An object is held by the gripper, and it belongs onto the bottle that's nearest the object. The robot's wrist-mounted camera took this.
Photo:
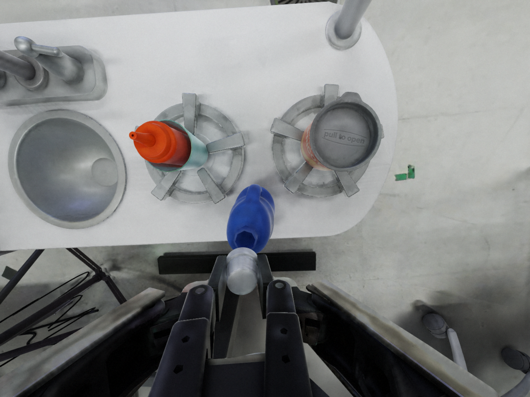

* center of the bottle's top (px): [245, 240]
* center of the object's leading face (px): [242, 262]
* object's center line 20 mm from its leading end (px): [242, 278]
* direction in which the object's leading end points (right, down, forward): [-0.11, -0.21, 0.97]
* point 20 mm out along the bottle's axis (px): [242, 250]
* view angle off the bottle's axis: 21 deg
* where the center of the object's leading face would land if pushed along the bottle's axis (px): [244, 253]

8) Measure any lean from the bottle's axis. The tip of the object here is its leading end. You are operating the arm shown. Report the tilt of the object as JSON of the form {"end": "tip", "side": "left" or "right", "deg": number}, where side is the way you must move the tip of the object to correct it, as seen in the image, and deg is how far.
{"end": "tip", "side": "right", "deg": 8}

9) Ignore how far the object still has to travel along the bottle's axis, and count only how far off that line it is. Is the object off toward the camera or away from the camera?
away from the camera

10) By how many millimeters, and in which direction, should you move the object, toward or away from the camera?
10.4 mm toward the camera
